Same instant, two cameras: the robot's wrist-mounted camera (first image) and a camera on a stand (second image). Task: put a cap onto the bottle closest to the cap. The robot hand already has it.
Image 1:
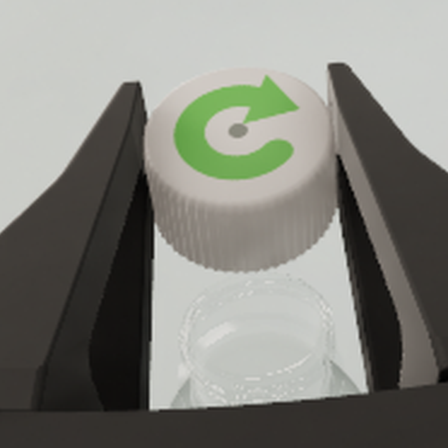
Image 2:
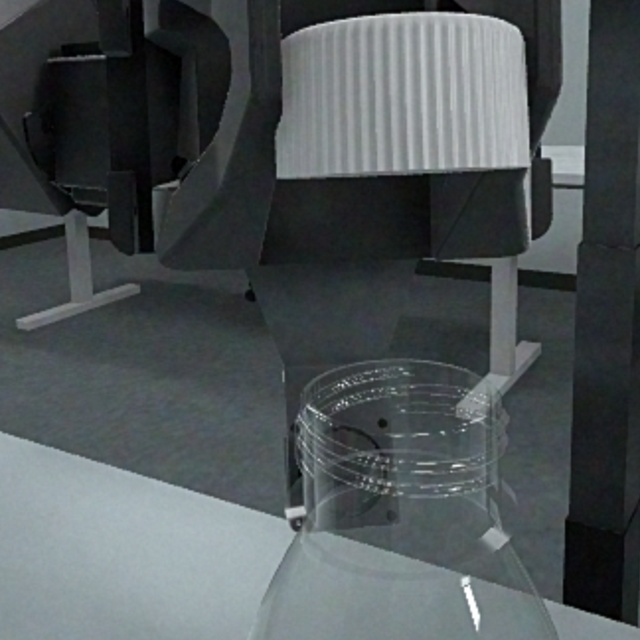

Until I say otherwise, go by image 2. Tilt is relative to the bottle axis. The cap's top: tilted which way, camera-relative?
Away from the camera.
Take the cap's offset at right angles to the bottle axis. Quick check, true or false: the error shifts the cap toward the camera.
True
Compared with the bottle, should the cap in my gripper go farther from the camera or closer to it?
It should go farther from the camera.
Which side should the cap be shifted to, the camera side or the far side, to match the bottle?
The far side, 2.6 mm.
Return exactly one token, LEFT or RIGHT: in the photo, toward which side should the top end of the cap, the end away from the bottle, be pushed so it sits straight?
RIGHT
